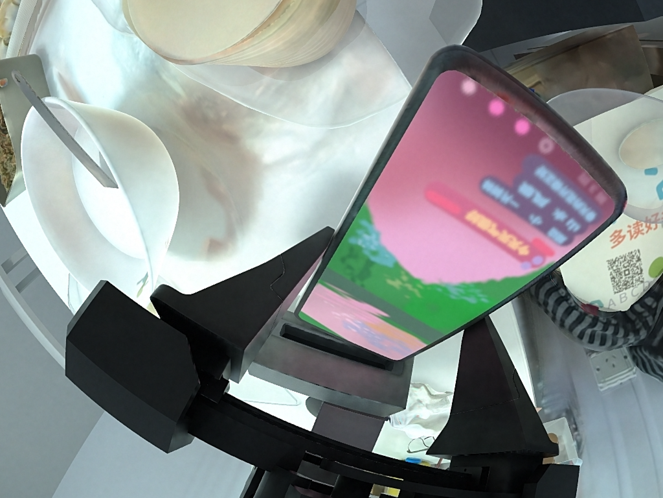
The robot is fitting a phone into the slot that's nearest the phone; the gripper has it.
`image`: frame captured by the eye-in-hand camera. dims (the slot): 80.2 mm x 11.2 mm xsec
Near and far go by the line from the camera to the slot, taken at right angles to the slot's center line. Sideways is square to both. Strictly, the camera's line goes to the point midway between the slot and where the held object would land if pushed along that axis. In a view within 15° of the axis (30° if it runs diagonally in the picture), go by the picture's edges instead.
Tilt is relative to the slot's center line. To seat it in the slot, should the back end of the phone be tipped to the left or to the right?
left
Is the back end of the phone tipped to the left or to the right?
right
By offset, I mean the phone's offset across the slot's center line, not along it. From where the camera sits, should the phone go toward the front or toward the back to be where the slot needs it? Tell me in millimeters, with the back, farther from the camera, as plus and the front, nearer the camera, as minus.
-6.0 mm
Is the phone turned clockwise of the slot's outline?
Yes.
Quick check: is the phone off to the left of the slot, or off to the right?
It's off to the right.
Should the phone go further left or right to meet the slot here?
left
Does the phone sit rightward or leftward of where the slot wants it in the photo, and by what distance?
Rightward, 2.1 mm
